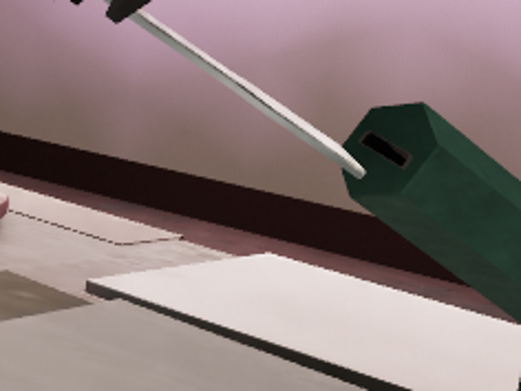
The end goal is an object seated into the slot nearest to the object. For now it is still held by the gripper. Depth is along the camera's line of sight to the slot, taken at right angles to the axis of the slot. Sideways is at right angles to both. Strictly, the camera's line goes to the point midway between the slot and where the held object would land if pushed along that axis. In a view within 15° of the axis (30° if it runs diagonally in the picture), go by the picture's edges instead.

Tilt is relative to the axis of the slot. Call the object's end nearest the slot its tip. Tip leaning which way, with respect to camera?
Toward the camera.

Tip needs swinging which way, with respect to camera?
Away from the camera.

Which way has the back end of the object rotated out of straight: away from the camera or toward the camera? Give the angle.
Away from the camera, 2.9°

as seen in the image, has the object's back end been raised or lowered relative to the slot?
it's been lowered.

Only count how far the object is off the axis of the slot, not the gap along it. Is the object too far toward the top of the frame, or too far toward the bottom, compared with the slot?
Too far toward the bottom

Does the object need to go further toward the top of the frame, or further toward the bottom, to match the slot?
Further toward the top

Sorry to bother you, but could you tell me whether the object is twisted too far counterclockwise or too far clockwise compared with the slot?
Clockwise

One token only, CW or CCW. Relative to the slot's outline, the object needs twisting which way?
CCW

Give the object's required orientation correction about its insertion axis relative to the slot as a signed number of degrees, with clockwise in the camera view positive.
-9.6°
